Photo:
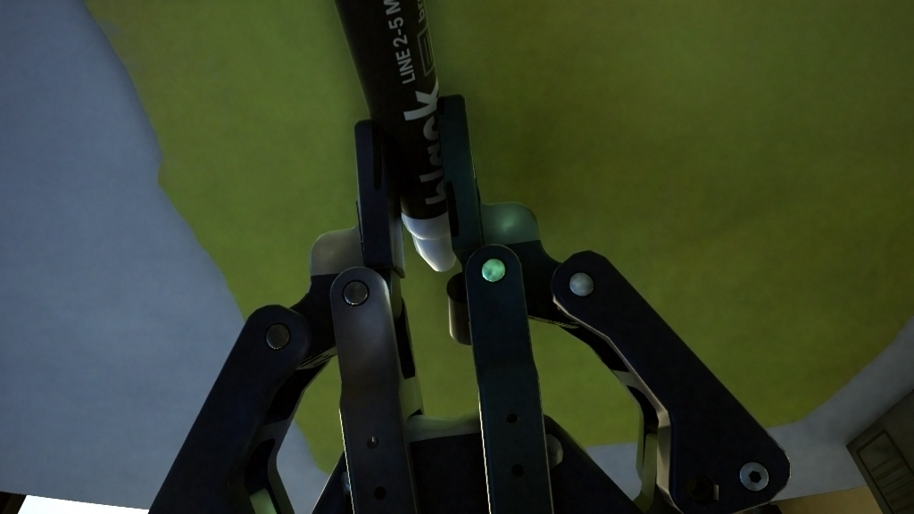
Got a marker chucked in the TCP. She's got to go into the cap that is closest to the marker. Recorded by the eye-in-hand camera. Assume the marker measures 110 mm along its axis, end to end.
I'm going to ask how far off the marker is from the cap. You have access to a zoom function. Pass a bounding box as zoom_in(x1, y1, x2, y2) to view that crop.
zoom_in(320, 170, 560, 410)
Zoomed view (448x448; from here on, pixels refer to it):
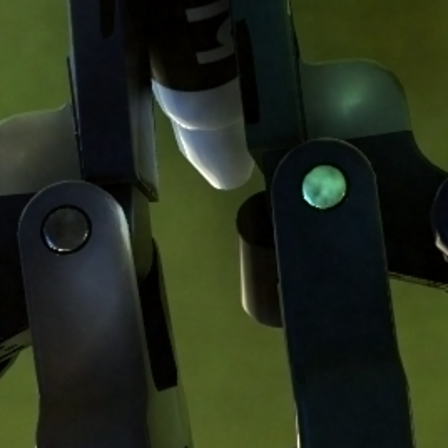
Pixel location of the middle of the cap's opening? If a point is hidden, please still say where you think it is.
(274, 218)
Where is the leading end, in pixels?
(229, 172)
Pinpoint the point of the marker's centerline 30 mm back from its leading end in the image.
(198, 44)
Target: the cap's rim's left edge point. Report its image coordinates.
(236, 224)
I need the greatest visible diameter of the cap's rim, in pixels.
76 px
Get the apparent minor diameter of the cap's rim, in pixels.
58 px
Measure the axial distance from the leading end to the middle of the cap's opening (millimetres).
18 mm
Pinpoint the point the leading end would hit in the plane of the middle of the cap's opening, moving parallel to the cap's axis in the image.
(240, 236)
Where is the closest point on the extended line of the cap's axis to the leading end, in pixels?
(265, 153)
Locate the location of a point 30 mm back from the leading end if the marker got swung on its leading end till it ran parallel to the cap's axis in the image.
(204, 37)
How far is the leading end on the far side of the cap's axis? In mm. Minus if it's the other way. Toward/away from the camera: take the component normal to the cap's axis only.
-3
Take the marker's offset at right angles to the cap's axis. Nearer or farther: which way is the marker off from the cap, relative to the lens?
Nearer
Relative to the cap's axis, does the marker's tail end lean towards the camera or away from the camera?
towards
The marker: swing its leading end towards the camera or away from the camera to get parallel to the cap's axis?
towards
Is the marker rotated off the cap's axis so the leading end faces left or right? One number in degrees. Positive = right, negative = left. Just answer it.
2
